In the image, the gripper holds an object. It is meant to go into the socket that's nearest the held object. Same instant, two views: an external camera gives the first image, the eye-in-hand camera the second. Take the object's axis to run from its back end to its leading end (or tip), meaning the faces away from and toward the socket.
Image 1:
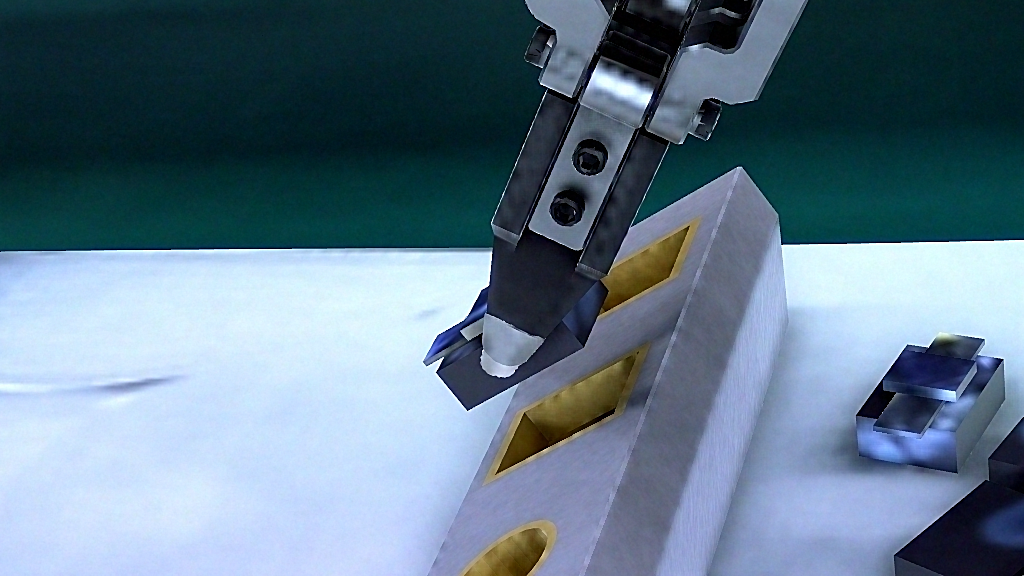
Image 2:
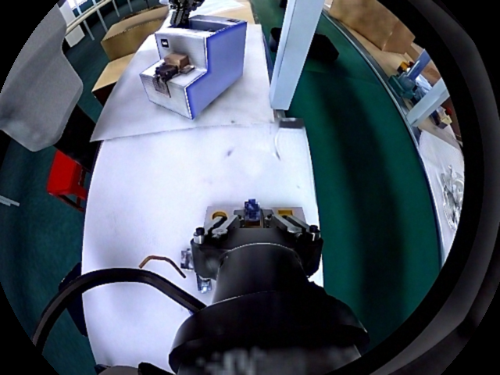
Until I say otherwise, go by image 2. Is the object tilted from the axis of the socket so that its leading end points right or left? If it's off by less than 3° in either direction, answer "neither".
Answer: neither
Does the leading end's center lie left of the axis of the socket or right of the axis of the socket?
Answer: left
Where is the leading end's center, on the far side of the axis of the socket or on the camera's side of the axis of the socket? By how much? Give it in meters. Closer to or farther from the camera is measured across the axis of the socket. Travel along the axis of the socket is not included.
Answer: 0.0049 m to the camera's side
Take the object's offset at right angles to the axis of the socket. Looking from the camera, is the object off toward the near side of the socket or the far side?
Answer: Near side
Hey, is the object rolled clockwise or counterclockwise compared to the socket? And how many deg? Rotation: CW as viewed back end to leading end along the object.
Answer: 1° counterclockwise
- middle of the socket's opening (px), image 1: (567, 412)
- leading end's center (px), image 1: (538, 350)
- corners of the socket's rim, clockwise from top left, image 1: (524, 412), (639, 351), (613, 413), (495, 475)
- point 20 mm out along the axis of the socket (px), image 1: (498, 328)
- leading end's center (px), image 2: (252, 213)
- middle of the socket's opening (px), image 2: (253, 217)
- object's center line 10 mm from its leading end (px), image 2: (252, 208)
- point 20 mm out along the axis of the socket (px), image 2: (253, 207)
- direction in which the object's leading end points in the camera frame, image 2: [-0.03, 0.75, 0.66]
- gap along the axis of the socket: 0.0136 m
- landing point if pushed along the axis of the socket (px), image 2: (251, 220)
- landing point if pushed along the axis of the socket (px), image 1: (585, 408)
